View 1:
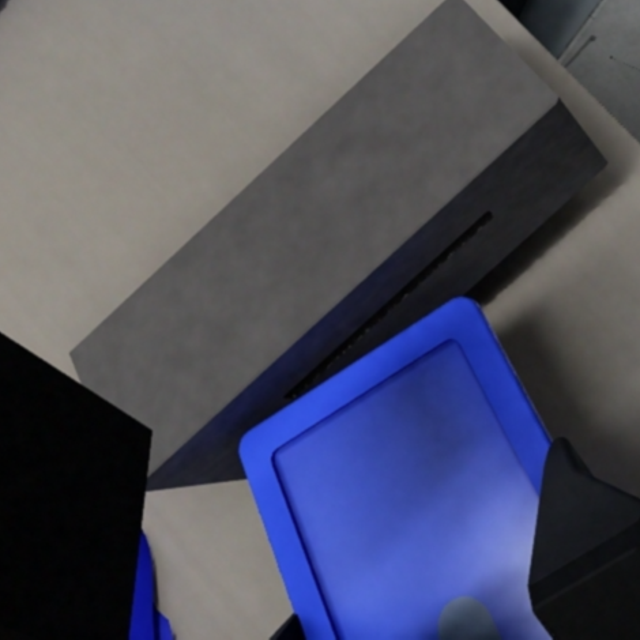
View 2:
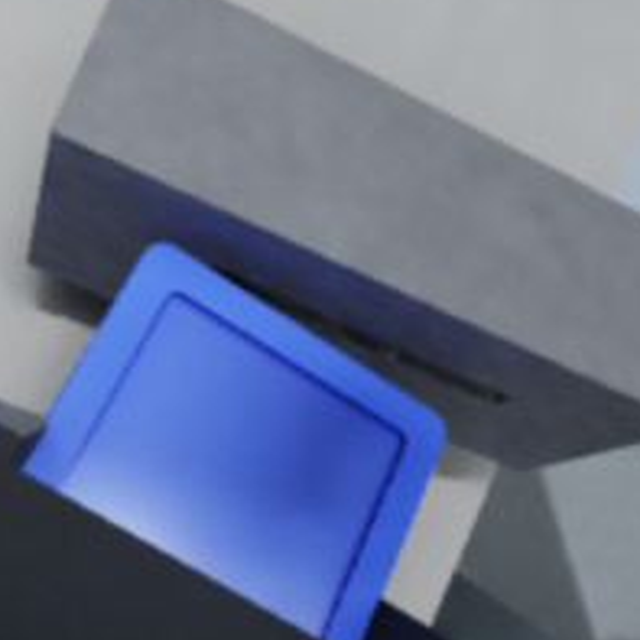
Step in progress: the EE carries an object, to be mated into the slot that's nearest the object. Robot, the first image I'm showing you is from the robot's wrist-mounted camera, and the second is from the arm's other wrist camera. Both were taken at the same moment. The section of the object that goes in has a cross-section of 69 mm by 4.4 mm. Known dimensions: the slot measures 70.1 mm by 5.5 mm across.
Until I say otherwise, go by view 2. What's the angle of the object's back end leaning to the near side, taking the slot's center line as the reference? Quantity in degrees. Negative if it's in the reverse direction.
+1
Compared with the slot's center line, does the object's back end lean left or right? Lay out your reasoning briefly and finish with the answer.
Leading end at (305, 334)
30 mm back along its center line: (239, 468)
If it were straight, that would be at (264, 478)
The difference has a component of 26.5 px left
At about 5.55 px/mm, that's 26.5 / 5.55 = 4.8 mm
Its back end leans asin(4.8 / 30) = 9° that way, so its leading end points right
Answer: Left
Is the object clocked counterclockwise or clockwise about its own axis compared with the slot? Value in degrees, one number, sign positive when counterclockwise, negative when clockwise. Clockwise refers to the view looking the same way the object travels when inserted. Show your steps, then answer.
Across its leading end, its midline runs from (158, 240) to (442, 421)
Matched to the slot, that would run from (157, 242) to (445, 420)
So it's rolled about 1° clockwise
Answer: -1
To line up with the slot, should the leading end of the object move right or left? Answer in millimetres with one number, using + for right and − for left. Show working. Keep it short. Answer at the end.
Leading end at (305, 334), slot at (361, 338)
Gap along the axis ≈ 7.4 mm
Pushed straight in, it lands at (315, 301)
Its miss has a component of 54.7 px left
Scale that way ≈ 5.02 px/mm
Offset = 54.7 / 5.02 = 10.9 mm
Answer: +10.9
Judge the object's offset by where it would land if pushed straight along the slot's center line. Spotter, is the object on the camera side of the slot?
Yes
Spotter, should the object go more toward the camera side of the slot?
No
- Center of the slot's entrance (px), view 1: (388, 306)
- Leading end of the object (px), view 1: (351, 366)
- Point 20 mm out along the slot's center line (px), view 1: (432, 372)
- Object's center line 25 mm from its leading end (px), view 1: (395, 467)
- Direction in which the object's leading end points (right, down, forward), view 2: [0.44, -0.84, 0.30]
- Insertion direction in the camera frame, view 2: [0.30, -0.90, 0.31]
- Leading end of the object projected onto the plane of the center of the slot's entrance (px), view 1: (336, 341)
